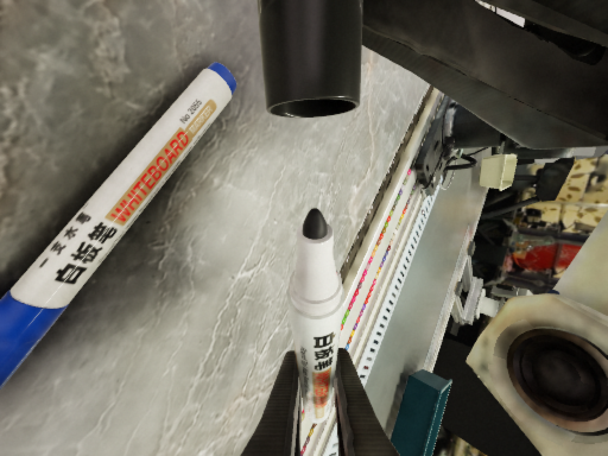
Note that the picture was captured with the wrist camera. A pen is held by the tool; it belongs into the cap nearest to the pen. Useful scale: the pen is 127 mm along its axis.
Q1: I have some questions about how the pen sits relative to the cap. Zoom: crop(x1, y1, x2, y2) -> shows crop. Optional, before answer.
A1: crop(180, 90, 510, 420)
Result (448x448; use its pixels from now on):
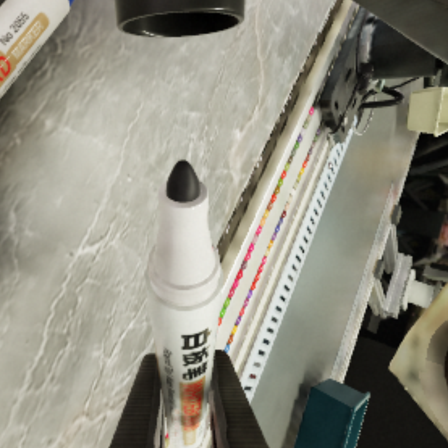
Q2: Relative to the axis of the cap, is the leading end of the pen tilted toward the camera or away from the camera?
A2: Toward
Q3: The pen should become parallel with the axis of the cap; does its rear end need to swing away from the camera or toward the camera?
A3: Toward
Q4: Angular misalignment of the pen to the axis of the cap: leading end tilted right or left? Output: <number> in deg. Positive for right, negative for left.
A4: 1
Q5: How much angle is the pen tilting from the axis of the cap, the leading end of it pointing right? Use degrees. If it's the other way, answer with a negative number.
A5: 1
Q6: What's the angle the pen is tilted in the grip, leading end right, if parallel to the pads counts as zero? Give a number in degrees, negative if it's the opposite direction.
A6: 0
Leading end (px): (182, 161)
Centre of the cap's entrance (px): (179, 26)
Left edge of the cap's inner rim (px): (125, 29)
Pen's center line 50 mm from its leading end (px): (184, 342)
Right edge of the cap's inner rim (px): (235, 23)
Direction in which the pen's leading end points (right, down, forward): [-0.04, -0.78, -0.62]
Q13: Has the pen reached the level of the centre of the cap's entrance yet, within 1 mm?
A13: No
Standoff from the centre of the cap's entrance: 15.3 mm
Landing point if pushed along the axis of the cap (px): (178, 25)
